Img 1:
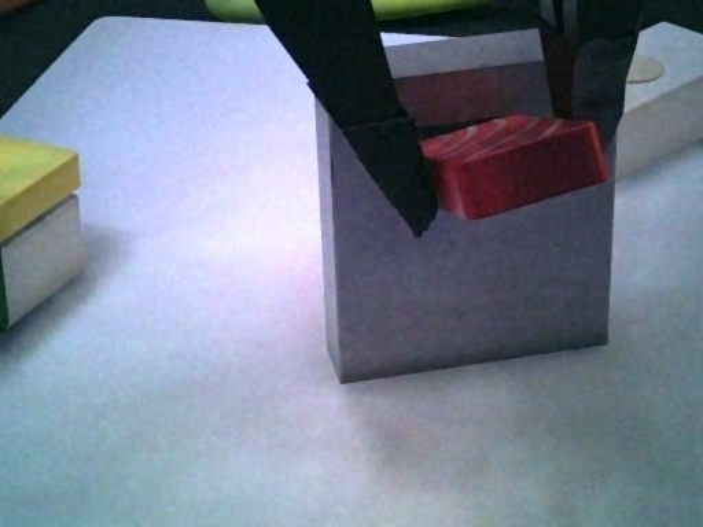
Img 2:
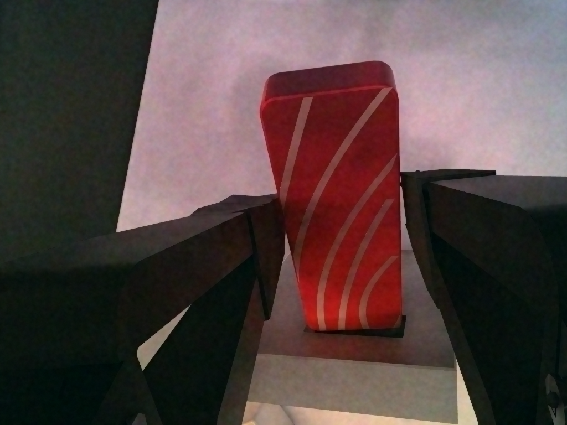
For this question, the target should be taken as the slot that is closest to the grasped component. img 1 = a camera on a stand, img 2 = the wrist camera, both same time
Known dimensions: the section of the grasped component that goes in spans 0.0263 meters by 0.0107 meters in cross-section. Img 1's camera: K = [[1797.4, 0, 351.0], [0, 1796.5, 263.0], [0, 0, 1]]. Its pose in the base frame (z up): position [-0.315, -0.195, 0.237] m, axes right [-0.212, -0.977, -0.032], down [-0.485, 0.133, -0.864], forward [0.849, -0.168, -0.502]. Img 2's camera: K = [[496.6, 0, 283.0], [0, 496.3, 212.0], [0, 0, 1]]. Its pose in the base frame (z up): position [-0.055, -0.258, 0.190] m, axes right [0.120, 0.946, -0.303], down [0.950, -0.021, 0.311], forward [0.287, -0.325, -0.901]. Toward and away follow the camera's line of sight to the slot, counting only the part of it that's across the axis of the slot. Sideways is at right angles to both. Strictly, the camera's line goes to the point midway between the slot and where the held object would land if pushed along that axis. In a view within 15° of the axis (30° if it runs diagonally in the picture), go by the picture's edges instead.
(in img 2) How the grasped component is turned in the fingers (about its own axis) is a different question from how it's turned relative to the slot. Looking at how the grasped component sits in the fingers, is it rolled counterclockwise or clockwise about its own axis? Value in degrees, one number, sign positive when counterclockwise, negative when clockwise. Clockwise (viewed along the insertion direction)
-1
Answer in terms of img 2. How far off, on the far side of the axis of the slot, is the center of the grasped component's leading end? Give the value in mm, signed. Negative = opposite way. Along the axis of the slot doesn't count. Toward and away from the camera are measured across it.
0.5
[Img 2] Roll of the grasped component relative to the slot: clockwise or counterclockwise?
Counterclockwise
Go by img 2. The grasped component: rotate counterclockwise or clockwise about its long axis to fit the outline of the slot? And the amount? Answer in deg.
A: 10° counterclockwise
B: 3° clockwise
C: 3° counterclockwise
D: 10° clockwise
D
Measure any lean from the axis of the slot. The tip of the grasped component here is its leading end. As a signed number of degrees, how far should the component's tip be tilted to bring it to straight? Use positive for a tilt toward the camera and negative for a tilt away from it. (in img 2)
+24°
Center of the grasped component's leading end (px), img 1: (459, 155)
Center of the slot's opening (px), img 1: (456, 148)
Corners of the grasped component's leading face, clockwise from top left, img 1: (397, 148), (508, 115), (521, 162), (411, 196)
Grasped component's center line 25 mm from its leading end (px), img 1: (481, 160)
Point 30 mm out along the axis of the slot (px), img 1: (495, 212)
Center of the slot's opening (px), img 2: (355, 323)
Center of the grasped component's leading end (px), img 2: (354, 315)
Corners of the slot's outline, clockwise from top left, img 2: (313, 310), (406, 315), (403, 338), (302, 332)
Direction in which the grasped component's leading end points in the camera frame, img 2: [0.16, 0.74, 0.65]
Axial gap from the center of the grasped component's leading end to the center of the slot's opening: 2.4 mm
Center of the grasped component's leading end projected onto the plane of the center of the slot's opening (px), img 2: (355, 322)
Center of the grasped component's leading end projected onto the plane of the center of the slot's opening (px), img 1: (456, 150)
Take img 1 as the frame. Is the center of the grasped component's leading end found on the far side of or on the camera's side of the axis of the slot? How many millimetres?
0.5 mm to the far side
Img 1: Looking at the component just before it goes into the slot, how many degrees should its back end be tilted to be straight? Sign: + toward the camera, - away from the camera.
-24°
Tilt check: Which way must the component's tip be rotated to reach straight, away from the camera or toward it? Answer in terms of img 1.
The tip must be rotated 24° toward the camera.
